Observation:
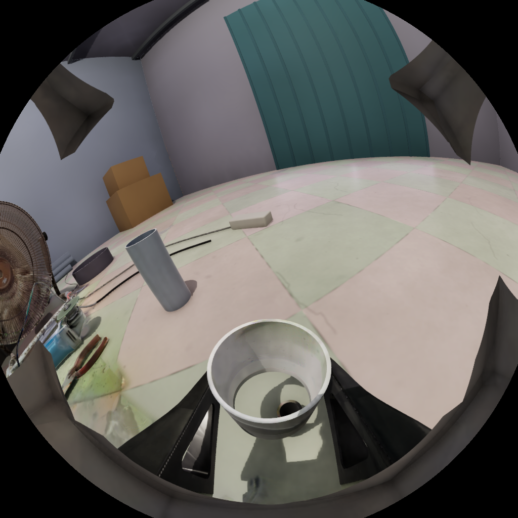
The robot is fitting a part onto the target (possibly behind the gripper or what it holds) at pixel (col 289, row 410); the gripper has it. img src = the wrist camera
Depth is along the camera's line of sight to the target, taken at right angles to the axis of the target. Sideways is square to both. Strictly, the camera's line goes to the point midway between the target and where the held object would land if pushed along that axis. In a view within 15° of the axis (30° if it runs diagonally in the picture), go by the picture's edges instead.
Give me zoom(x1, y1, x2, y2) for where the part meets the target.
zoom(210, 350, 330, 470)
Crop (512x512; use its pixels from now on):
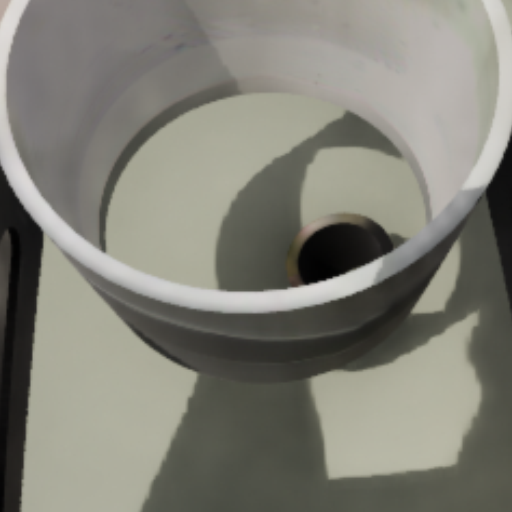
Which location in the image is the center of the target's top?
(339, 259)
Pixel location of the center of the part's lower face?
(265, 225)
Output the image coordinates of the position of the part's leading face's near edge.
(367, 352)
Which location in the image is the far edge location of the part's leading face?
(179, 105)
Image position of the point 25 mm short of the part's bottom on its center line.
(260, 171)
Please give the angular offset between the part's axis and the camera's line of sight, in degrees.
18
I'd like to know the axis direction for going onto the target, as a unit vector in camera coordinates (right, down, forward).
[0.28, 0.83, 0.48]
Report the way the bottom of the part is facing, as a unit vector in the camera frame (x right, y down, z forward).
[0.08, 0.87, 0.49]
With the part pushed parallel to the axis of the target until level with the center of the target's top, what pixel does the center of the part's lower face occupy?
(282, 244)
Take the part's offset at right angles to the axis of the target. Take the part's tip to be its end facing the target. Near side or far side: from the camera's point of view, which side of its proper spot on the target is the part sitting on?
Far side
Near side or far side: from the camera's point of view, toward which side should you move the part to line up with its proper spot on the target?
Near side
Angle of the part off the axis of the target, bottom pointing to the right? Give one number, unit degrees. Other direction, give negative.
-10
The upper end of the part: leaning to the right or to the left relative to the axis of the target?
Right
